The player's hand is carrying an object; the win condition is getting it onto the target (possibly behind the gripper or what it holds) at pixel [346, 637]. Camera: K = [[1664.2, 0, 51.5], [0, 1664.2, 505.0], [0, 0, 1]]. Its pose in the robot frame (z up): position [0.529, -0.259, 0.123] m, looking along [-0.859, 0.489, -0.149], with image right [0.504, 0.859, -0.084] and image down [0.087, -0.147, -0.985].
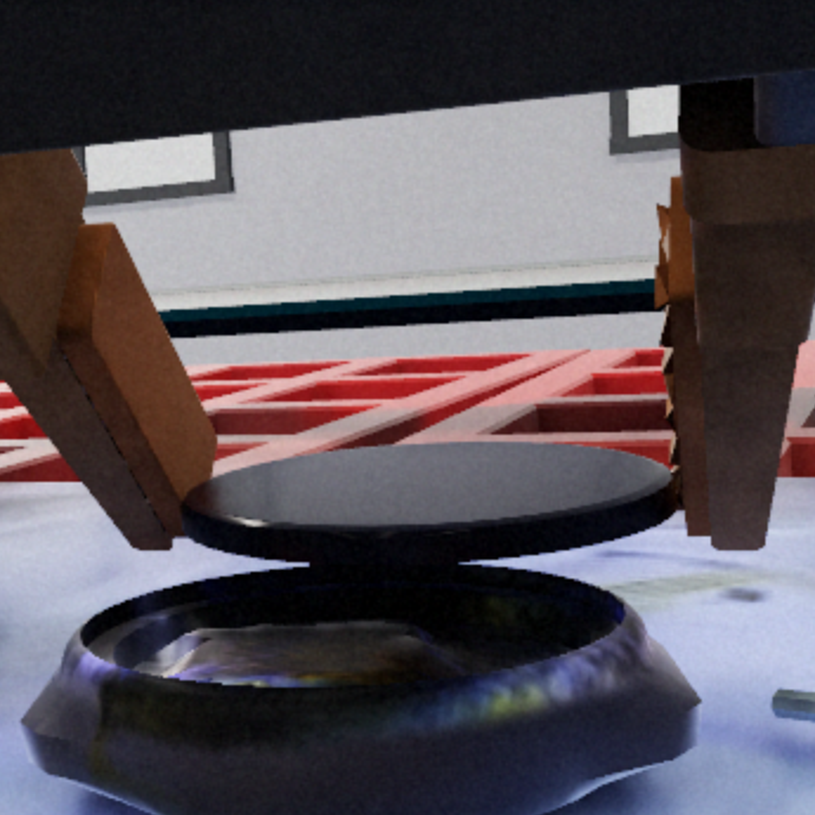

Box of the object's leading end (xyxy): [182, 467, 677, 565]
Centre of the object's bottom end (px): (421, 510)
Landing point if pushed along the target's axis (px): (426, 595)
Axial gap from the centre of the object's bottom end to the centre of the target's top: 8 mm
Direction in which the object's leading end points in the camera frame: [0.09, 0.98, 0.18]
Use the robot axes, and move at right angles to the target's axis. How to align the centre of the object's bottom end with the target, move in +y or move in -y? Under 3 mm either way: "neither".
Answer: -y
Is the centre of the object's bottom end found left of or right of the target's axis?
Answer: Right
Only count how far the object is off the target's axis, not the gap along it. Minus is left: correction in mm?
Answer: -7 mm
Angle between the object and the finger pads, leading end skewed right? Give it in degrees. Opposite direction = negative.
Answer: 0.0
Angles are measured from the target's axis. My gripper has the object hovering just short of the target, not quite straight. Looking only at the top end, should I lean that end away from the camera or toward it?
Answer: Away from the camera.
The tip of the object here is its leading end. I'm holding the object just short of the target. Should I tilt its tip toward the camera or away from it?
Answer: Toward the camera.
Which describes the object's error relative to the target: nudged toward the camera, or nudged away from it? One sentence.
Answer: It's nudged away from the camera.
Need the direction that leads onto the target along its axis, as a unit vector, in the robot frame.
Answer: [0.00, 0.00, -1.00]
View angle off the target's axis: 76.2 degrees
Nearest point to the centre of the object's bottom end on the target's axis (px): (341, 544)
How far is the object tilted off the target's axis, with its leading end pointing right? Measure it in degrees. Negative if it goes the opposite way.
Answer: -0.1
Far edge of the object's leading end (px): (414, 469)
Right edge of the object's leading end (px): (674, 497)
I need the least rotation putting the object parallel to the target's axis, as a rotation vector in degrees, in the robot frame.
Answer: [-1, -1, 0]
